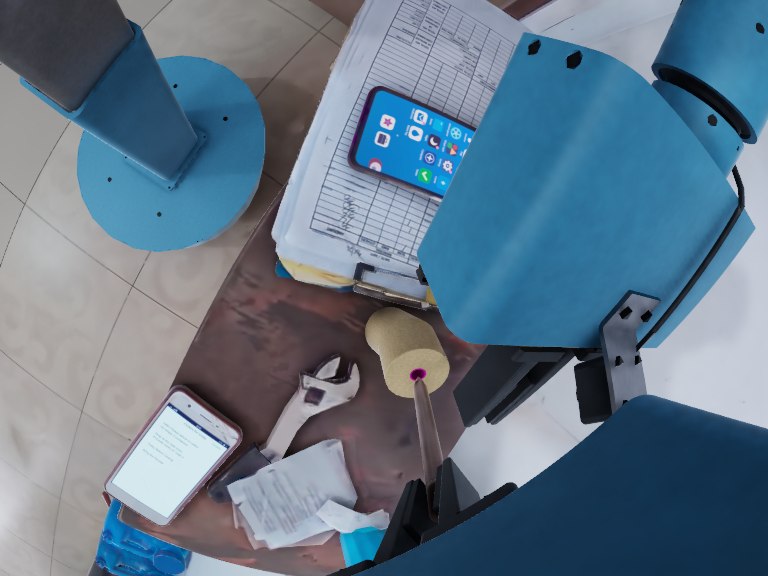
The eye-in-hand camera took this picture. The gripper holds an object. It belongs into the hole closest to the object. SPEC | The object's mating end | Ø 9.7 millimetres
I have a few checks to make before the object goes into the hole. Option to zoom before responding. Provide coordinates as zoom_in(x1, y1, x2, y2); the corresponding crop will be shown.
zoom_in(380, 350, 480, 450)
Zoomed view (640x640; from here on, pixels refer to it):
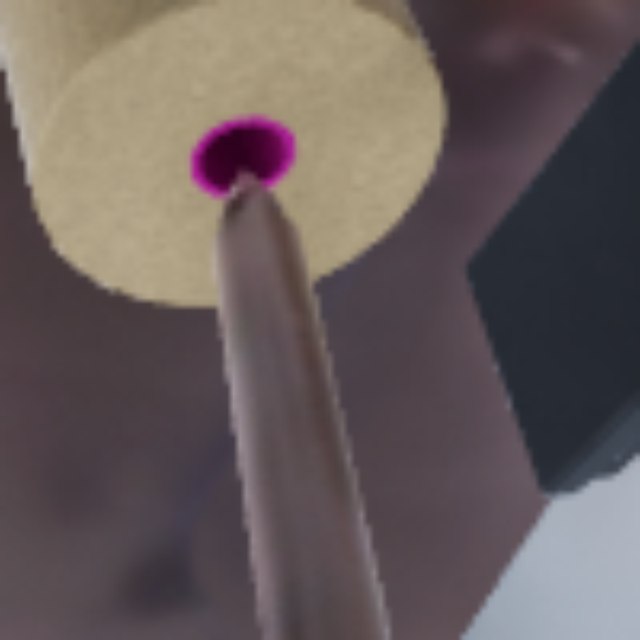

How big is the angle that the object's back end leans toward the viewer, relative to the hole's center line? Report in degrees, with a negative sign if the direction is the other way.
+21

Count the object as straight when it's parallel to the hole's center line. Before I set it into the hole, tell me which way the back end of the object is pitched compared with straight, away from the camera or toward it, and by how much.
Toward the camera by 21°

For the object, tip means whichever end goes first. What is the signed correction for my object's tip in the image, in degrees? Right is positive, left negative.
-3°

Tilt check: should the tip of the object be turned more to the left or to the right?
left

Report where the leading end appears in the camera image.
(243,172)

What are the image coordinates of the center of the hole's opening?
(243,158)

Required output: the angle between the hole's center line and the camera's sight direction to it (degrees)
44

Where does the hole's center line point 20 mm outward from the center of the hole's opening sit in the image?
(283,276)

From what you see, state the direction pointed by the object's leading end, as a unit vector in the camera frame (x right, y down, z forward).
[0.02, -0.15, 0.99]

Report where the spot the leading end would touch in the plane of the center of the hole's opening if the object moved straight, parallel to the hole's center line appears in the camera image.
(239,161)

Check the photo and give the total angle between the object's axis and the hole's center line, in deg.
21
